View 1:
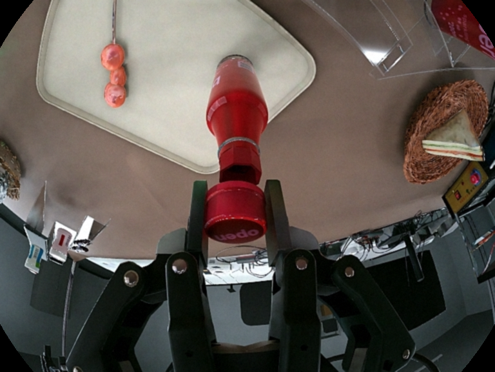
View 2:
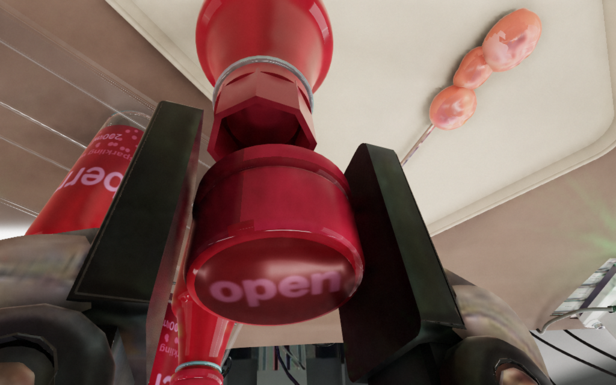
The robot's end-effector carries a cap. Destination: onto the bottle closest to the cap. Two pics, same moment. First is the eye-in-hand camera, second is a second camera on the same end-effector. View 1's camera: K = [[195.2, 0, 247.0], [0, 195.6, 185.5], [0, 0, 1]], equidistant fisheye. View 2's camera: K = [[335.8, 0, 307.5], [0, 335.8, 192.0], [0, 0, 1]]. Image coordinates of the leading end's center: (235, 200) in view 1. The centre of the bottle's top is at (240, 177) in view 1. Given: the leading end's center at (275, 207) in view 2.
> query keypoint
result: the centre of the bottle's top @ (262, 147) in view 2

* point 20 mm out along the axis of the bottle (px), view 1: (241, 209)
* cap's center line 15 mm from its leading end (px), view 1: (235, 228)
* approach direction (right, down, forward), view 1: [-0.06, -0.78, 0.62]
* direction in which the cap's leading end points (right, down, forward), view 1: [-0.05, -0.77, 0.64]
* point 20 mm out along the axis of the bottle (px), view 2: (260, 210)
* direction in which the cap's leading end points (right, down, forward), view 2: [-0.09, -0.68, 0.73]
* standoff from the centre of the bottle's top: 16 mm
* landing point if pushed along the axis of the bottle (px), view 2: (274, 157)
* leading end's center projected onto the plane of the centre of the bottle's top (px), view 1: (234, 175)

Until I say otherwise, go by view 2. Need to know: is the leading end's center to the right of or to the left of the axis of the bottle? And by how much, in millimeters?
right, 3 mm

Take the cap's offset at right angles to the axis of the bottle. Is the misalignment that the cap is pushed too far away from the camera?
Yes

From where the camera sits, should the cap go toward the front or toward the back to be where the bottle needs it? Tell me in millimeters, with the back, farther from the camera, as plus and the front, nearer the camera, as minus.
-3 mm

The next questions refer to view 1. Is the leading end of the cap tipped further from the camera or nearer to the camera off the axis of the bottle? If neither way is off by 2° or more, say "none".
none

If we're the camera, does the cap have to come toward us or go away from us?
away from us

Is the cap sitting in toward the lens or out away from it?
in
